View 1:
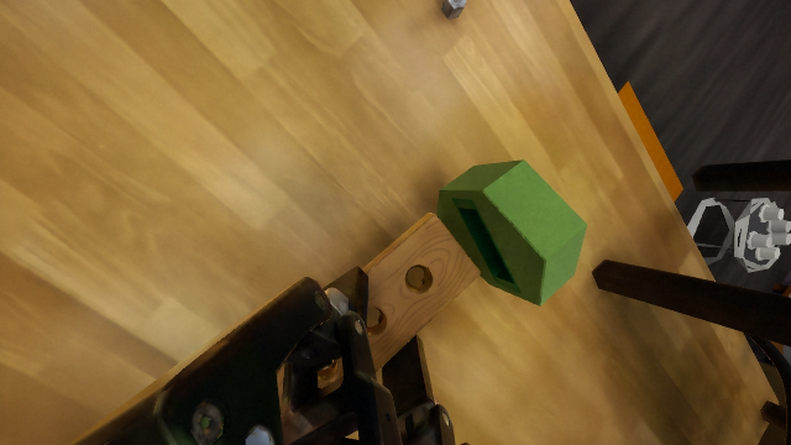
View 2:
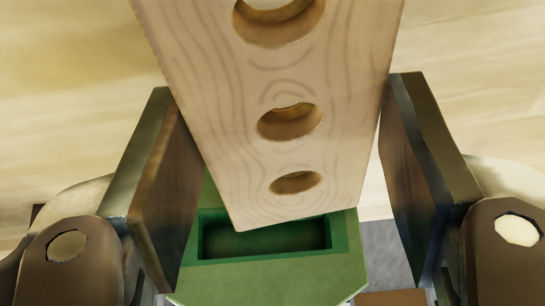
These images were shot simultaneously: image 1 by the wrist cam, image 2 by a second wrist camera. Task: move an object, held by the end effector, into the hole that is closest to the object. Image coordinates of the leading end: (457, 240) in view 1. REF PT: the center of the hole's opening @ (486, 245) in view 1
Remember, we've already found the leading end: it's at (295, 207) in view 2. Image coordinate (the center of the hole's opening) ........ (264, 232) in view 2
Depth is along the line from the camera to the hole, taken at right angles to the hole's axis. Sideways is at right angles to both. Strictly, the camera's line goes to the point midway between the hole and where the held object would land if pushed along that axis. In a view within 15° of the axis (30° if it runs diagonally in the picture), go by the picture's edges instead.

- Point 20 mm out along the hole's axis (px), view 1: (458, 268)
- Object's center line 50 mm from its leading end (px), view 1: (384, 306)
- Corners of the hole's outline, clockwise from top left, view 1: (458, 207), (476, 209), (514, 284), (494, 276)
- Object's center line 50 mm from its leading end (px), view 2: (286, 125)
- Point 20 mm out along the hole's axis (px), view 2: (265, 214)
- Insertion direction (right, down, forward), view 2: [-0.03, 0.45, 0.90]
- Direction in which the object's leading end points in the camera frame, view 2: [0.09, 0.49, 0.87]
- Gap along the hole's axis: 11.3 mm
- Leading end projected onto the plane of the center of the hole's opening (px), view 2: (292, 218)
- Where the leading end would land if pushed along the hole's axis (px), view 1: (472, 228)
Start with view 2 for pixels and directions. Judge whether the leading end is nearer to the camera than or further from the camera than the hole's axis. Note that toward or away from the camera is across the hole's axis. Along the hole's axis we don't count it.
Further
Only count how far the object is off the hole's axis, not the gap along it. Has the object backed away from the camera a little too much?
Yes
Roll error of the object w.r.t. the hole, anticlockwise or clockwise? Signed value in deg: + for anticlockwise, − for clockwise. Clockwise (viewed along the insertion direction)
6.0
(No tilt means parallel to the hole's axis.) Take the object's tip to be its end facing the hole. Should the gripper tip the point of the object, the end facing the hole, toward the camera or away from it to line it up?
Away from it
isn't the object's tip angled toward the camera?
yes
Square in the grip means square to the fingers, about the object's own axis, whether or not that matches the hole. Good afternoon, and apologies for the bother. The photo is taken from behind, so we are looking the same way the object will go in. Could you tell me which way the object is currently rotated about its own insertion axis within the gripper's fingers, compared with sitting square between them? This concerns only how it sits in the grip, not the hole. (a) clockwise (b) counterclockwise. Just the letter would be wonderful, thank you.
b
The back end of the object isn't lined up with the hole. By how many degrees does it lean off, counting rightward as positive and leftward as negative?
-6.8°
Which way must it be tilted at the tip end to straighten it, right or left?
left
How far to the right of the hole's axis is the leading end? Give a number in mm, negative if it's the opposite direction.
9.1
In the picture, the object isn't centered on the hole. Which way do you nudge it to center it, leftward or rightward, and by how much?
Leftward, 9.1 mm
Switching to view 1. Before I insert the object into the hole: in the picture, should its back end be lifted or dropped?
Lifted
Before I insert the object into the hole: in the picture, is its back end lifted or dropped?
Dropped
